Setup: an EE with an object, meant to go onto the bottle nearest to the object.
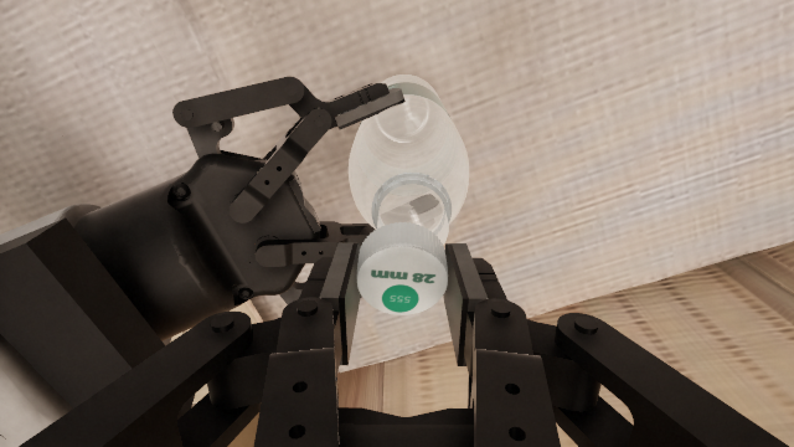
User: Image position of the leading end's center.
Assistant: (402, 258)
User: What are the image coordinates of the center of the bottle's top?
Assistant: (413, 229)
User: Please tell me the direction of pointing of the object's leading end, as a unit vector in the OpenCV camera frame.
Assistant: [0.00, -0.53, 0.85]
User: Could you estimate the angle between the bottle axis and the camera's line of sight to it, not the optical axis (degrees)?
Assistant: 26.1°
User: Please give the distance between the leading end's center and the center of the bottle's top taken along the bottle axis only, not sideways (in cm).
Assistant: 0.74 cm
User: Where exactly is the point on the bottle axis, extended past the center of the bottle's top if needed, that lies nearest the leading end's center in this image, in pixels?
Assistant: (413, 239)
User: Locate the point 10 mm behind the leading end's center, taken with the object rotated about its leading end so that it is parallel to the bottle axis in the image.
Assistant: (402, 273)
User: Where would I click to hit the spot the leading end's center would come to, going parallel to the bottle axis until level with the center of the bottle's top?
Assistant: (401, 248)
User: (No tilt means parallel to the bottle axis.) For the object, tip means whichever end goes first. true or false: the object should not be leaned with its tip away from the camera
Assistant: false
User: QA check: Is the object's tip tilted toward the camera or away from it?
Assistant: The tip is tilted 6.7° toward the camera.
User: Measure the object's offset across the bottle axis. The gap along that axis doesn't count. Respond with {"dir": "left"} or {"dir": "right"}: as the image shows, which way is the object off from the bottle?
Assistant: {"dir": "left"}
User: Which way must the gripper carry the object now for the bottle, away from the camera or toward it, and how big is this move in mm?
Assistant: Toward the camera, 7.6 mm.
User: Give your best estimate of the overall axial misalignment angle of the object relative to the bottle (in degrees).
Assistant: 6.7°
